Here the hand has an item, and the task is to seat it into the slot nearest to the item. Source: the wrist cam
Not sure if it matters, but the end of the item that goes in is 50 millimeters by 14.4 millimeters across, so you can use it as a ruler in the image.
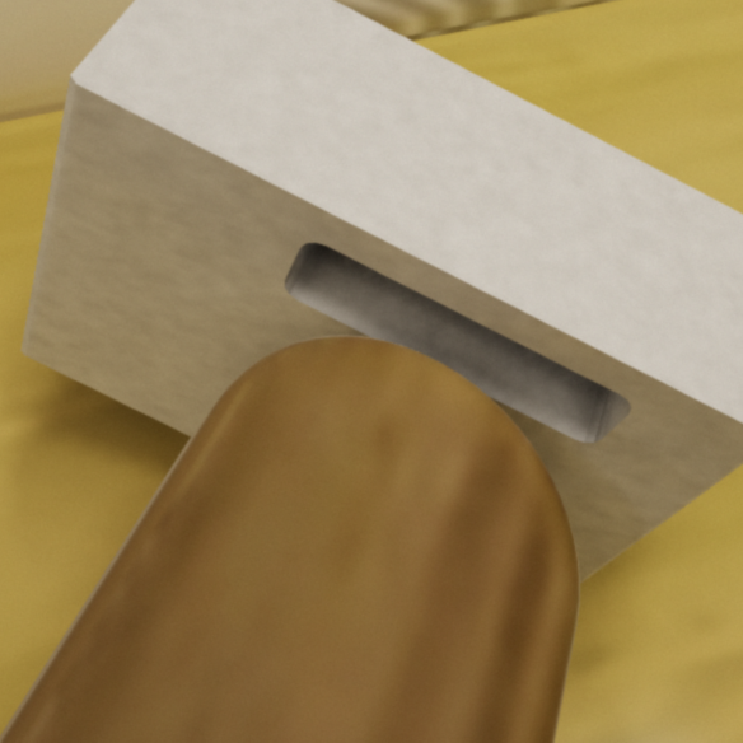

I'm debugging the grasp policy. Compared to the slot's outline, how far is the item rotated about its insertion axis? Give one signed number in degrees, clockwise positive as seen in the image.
6.2°
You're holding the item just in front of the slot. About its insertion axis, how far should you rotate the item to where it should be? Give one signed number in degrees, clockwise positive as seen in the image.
-6.2°
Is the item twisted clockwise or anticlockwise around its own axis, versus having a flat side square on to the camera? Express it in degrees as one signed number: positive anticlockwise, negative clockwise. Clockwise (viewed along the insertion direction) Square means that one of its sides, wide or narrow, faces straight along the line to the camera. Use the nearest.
-14.9
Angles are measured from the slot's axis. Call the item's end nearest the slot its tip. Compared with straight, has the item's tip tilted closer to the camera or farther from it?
Farther from the camera.
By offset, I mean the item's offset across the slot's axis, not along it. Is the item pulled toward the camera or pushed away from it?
pushed
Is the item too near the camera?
No
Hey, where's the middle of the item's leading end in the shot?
(436, 394)
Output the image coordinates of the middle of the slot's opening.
(455, 346)
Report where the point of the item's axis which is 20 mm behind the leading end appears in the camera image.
(392, 506)
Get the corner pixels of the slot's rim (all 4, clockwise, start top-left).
(306, 235), (639, 404), (592, 448), (279, 291)
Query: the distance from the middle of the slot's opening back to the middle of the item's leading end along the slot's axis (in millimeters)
6.9
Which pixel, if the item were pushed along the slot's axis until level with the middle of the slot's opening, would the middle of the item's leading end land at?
(452, 353)
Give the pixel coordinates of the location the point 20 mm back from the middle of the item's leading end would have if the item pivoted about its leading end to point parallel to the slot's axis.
(384, 528)
